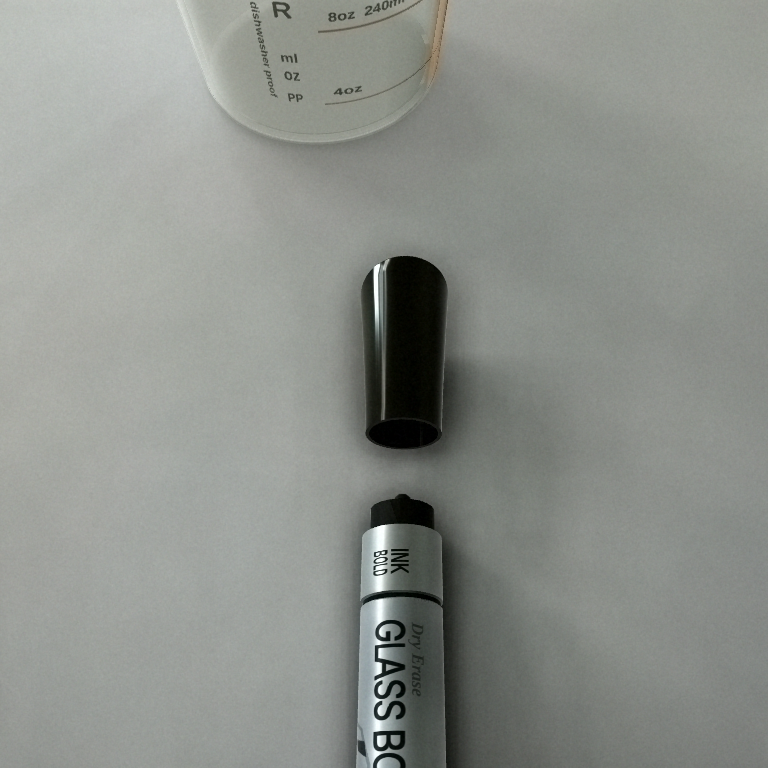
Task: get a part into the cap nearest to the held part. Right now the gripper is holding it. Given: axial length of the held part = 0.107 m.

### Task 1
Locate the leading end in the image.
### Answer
(402, 494)
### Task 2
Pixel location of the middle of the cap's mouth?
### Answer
(403, 434)
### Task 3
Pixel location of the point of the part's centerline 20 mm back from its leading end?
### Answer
(402, 587)
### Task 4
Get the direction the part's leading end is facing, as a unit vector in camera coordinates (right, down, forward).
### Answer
[0.01, -0.86, 0.52]
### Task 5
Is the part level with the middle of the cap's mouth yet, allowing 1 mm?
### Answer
no
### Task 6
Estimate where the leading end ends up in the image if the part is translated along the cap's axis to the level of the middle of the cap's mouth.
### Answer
(402, 443)
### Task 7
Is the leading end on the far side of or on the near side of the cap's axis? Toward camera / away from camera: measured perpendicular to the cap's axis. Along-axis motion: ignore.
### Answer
far side
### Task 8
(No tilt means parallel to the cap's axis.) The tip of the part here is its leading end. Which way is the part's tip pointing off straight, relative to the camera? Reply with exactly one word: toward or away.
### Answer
away
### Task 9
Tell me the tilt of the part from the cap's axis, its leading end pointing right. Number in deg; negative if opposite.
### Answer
0
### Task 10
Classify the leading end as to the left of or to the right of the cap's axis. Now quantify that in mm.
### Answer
0.2 mm left
